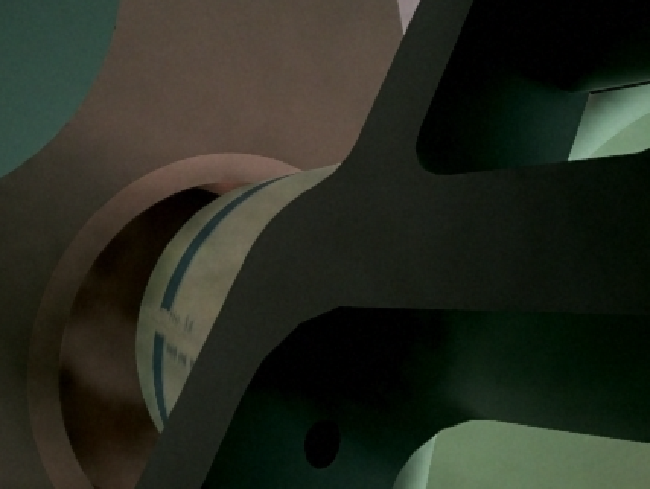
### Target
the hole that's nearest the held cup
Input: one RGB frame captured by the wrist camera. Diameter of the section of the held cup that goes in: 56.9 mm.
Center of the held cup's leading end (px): [285, 334]
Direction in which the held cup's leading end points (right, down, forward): [-0.44, -0.02, 0.90]
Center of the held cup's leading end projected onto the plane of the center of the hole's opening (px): [277, 332]

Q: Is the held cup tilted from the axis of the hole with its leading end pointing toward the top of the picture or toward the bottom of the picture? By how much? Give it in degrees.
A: Up, 3°

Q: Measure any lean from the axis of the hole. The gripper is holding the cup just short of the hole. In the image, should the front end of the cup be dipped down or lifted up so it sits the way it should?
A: down

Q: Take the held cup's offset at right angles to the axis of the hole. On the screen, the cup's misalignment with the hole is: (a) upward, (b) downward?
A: (a) upward

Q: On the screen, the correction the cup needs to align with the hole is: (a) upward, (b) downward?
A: (b) downward

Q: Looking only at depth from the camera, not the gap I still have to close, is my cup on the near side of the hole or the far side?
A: It's on the far side.

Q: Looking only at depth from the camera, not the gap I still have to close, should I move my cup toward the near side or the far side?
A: Toward the near side.
